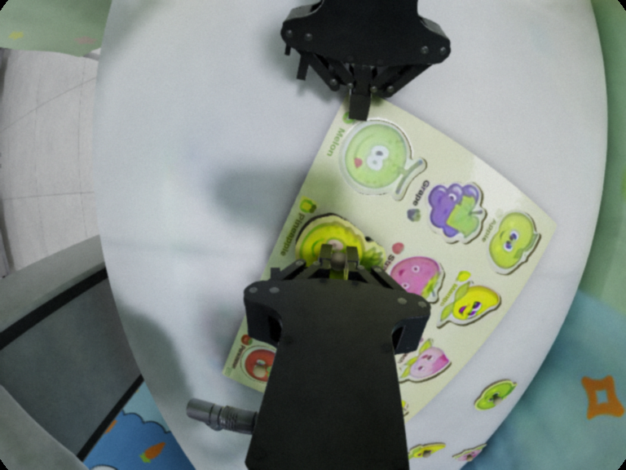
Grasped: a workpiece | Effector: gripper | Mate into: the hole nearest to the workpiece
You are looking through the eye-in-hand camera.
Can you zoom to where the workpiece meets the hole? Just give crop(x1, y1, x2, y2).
crop(240, 150, 430, 340)
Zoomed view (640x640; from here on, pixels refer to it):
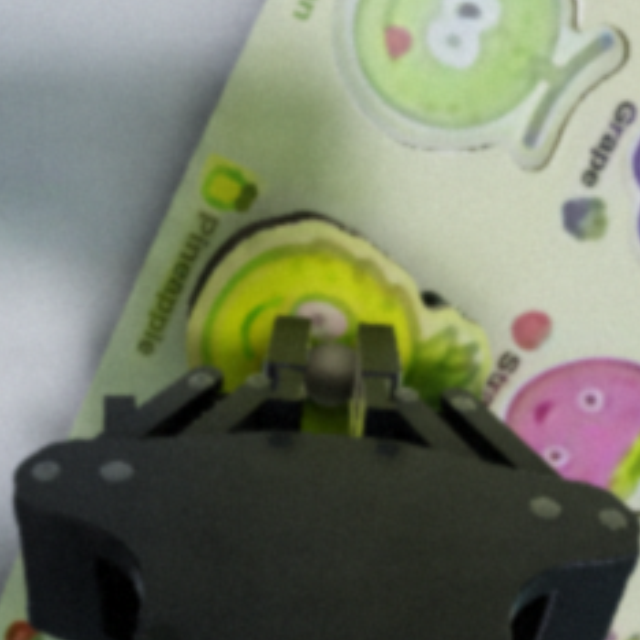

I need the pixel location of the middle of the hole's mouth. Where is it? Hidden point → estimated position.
(327, 341)

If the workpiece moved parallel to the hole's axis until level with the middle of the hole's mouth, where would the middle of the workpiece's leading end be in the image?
(337, 335)

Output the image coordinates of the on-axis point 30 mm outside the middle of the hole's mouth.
(327, 393)

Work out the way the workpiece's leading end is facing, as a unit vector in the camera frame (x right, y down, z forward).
[0.09, -0.23, 0.97]

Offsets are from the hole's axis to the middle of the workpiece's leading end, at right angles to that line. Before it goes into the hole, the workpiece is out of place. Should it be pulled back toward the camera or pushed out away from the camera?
Pushed out

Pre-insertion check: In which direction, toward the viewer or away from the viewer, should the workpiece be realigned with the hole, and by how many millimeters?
Away from the viewer, 1.3 mm

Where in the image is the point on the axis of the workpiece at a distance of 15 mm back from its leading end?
(339, 380)
